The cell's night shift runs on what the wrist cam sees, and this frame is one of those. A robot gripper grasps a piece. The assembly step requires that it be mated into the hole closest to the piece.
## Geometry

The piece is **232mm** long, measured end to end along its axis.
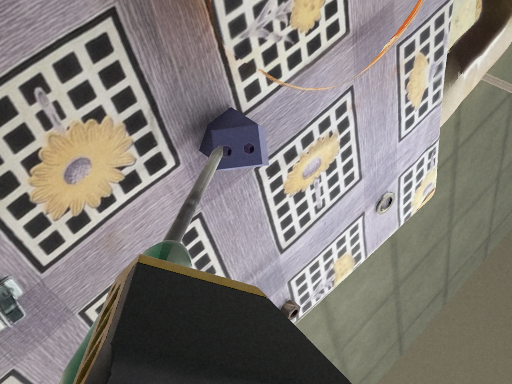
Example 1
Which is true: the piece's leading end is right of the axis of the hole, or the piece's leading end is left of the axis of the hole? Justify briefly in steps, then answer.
Leading end at [220, 147], hole at [225, 151]
Gap along the axis ≈ 27.1 mm
Pushed straight in, it lands at [229, 149]
Its miss has a component of 3.3 px right
Scale that way ≈ 1.55 px/mm
Offset = 3.3 / 1.55 = 2.1 mm
Answer: right
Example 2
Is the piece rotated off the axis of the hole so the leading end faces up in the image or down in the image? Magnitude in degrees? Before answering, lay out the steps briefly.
Leading end at [220, 147]
50 mm back along its center line: [208, 171]
If it were straight, that would be at [201, 143]
The difference has a component of 28.6 px down in the image
At about 1.96 px/mm, that's 28.6 / 1.96 = 14.6 mm
Its back end leans asin(14.6 / 50) = 17° that way, so its leading end points up in the image
Answer: up, 17°
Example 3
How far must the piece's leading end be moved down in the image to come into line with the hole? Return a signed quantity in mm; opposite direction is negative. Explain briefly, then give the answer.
Leading end at [220, 147], hole at [225, 151]
Gap along the axis ≈ 27.1 mm
Pushed straight in, it lands at [229, 149]
Its miss has a component of 2.0 px up in the image
Scale that way ≈ 1.58 px/mm
Offset = 2.0 / 1.58 = 1.3 mm
Answer: +1.3
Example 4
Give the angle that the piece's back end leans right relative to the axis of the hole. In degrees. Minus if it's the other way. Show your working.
Leading end at [220, 147]
50 mm back along its center line: [208, 171]
If it were straight, that would be at [201, 143]
The difference has a component of 6.0 px right
At about 1.92 px/mm, that's 6.0 / 1.92 = 3.1 mm
Its back end leans asin(3.1 / 50) = 4° that way, so its leading end points left
Answer: +4
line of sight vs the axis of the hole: 11°
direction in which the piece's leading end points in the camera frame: [0.07, -0.32, 0.95]
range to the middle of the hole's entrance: 38.5 cm
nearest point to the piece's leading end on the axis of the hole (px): [217, 149]
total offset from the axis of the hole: 2.5 mm
